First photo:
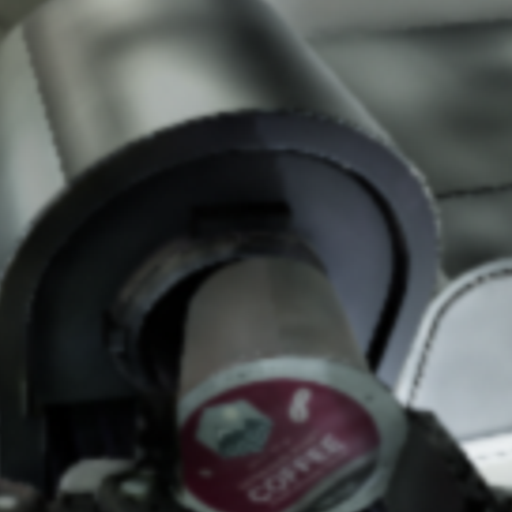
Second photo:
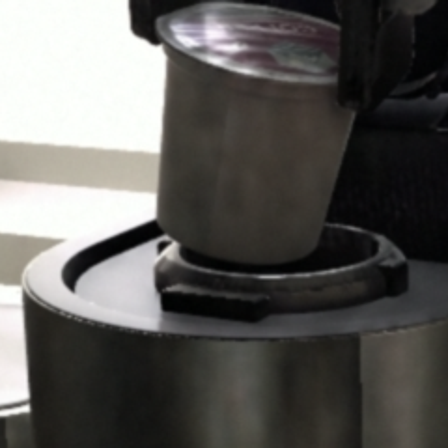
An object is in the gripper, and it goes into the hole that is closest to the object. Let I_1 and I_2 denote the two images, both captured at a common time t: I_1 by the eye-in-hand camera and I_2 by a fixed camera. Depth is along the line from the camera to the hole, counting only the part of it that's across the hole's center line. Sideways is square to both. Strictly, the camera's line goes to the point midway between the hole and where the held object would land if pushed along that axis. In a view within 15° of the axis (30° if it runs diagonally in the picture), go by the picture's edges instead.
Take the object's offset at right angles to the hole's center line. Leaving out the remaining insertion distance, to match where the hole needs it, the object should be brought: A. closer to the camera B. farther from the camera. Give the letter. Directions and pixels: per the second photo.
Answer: B

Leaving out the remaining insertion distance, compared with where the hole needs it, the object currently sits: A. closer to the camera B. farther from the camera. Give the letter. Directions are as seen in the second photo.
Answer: A

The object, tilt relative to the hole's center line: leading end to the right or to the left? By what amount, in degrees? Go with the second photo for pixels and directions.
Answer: 11 deg left

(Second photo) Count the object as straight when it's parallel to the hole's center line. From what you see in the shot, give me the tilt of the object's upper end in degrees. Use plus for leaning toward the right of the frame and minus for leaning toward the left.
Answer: 11°

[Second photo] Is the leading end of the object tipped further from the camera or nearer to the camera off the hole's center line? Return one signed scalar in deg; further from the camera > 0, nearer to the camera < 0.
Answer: +10
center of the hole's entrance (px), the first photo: [227, 332]
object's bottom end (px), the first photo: [263, 319]
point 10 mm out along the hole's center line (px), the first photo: [239, 359]
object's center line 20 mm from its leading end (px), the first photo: [271, 372]
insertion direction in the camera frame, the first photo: [-0.23, -0.66, 0.72]
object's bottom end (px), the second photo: [236, 229]
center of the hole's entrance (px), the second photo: [279, 247]
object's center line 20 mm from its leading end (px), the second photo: [251, 147]
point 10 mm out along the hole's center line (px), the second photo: [278, 205]
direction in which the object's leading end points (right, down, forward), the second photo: [-0.16, 0.87, 0.46]
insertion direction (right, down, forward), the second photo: [0.03, 0.95, 0.31]
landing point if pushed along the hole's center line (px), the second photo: [237, 253]
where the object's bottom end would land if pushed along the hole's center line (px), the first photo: [256, 304]

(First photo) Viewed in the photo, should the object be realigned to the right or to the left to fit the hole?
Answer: Left

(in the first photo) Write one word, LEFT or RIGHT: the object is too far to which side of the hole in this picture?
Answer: RIGHT
